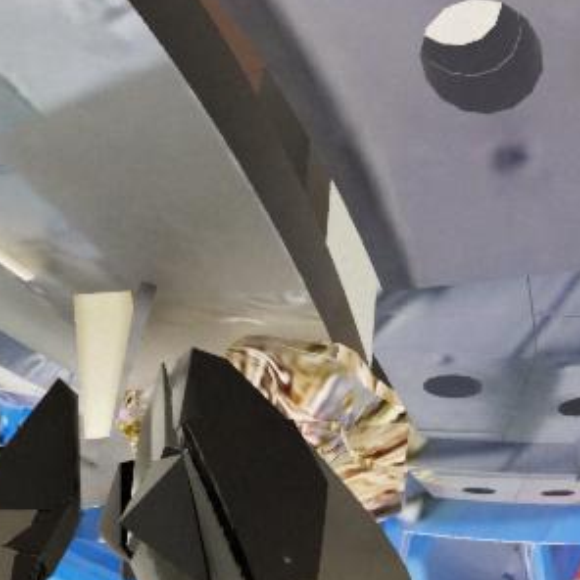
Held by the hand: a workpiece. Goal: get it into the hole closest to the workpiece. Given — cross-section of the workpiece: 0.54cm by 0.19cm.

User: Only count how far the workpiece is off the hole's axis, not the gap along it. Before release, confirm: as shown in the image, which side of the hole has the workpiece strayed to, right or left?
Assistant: Right
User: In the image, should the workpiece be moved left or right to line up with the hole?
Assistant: Left
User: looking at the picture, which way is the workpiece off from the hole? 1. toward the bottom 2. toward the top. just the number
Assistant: 2
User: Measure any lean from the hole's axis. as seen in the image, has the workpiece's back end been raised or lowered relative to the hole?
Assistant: it's been raised.
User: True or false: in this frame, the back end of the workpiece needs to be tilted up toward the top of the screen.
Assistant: False
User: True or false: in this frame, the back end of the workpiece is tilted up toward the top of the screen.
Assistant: True
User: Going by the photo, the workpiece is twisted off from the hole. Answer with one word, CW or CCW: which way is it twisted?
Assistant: CCW
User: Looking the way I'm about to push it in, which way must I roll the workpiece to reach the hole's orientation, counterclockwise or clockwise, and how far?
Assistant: Clockwise, 25°.
